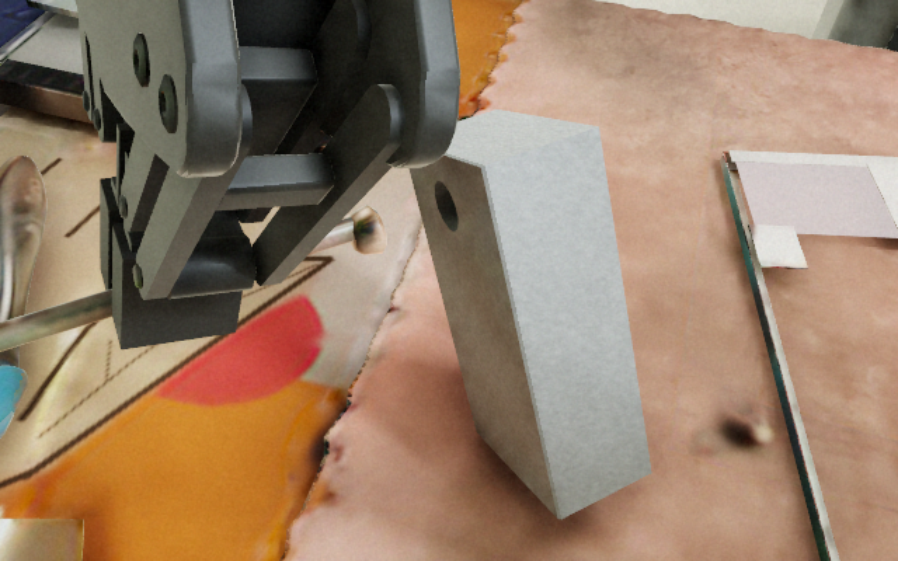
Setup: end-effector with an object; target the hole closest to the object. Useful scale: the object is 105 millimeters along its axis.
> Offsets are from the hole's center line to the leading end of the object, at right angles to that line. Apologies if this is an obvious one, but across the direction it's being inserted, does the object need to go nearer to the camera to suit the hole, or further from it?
further

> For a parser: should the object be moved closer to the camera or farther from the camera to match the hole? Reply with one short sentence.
It should be moved farther from the camera.

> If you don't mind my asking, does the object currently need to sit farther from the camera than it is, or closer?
farther

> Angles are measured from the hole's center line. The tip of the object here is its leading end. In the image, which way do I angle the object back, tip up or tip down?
Tip up

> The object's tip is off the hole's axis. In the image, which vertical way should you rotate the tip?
Up
